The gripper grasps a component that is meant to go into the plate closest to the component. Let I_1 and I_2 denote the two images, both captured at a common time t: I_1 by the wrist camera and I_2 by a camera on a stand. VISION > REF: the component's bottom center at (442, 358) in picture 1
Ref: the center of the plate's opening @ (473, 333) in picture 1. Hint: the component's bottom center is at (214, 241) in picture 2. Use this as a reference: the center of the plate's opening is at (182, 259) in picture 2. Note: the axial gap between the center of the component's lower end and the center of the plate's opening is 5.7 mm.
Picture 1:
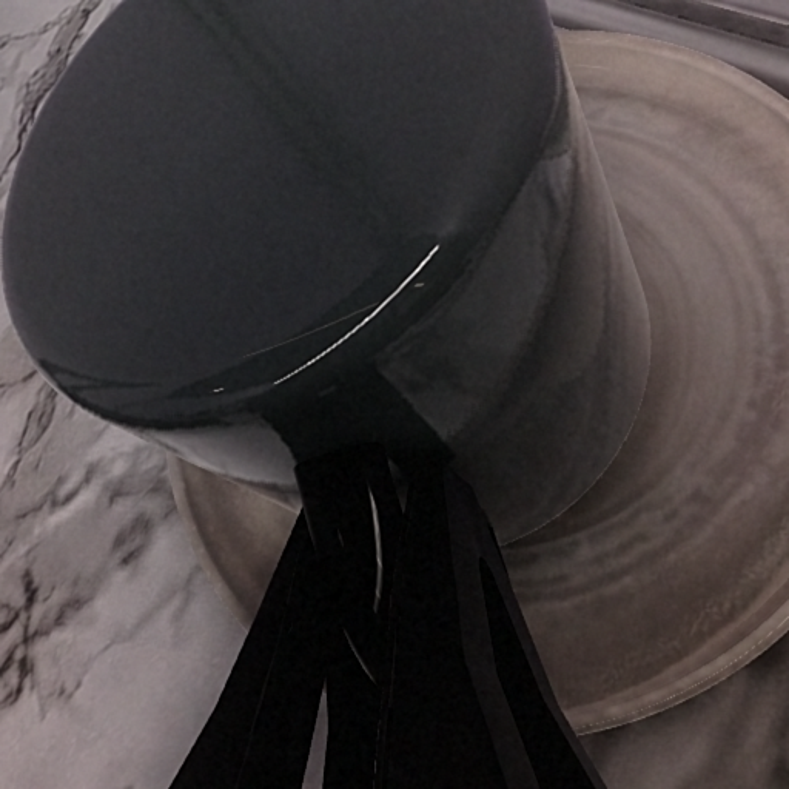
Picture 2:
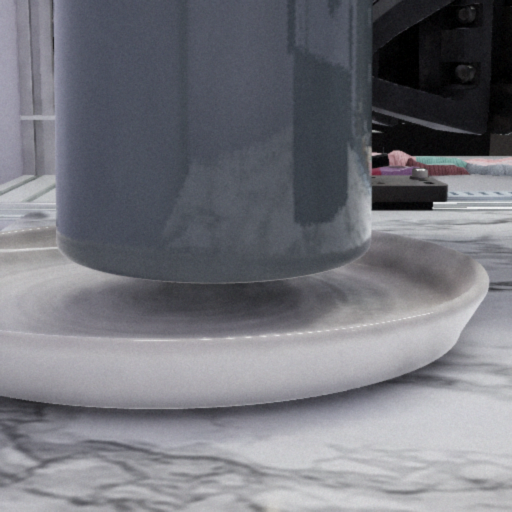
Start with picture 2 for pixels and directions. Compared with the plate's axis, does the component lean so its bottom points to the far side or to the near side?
far side
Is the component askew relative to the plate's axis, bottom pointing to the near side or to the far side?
far side
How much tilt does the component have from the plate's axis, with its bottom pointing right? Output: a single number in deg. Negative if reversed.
-0.1
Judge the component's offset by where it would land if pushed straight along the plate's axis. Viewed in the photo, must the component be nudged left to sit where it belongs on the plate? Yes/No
Yes
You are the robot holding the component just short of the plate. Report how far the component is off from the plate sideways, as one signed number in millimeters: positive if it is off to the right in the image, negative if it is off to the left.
+10 mm
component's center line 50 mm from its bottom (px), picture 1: (348, 254)
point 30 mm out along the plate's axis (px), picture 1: (438, 279)
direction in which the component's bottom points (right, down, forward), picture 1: [0.40, 0.34, 0.85]
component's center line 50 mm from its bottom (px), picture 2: (214, 77)
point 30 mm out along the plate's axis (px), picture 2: (181, 163)
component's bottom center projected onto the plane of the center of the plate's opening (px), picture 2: (215, 259)
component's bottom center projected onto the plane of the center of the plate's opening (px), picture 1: (449, 366)
